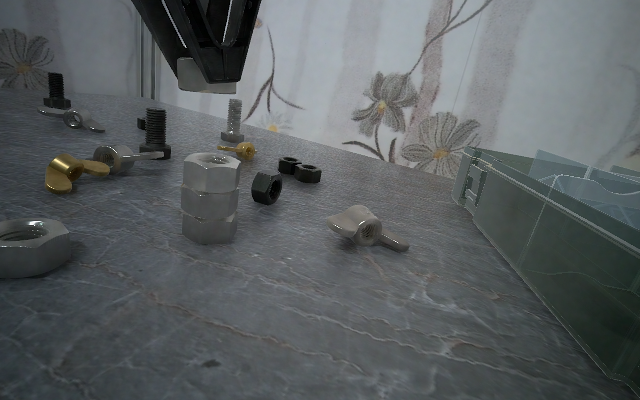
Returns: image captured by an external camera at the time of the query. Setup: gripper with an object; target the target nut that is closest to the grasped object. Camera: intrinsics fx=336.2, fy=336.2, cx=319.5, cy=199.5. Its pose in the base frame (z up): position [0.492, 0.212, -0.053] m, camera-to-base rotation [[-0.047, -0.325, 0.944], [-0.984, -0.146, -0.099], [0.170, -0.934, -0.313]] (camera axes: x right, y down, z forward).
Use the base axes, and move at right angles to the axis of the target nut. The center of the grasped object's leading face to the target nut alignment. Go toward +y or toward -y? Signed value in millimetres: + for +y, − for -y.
-4.6
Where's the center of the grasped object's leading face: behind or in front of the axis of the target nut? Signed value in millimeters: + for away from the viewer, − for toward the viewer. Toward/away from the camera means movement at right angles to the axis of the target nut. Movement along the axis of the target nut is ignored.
1.9
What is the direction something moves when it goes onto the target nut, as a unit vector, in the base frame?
[0.00, 0.00, -1.00]
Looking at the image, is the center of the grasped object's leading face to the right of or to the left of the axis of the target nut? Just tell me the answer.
Left
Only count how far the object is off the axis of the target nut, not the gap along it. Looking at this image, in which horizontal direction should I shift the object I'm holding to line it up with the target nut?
To the right.
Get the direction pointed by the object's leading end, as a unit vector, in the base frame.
[-0.01, -0.09, -1.00]
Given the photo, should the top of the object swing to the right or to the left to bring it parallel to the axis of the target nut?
Right
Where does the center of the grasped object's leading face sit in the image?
(208, 92)
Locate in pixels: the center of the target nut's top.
(214, 158)
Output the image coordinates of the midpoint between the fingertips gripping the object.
(208, 78)
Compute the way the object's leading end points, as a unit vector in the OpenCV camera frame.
[-0.08, 0.95, 0.31]
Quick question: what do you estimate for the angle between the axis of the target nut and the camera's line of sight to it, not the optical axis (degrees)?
76 degrees
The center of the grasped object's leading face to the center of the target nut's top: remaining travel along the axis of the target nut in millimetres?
29.3 mm
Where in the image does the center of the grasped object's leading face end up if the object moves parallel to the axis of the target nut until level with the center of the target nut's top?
(204, 156)
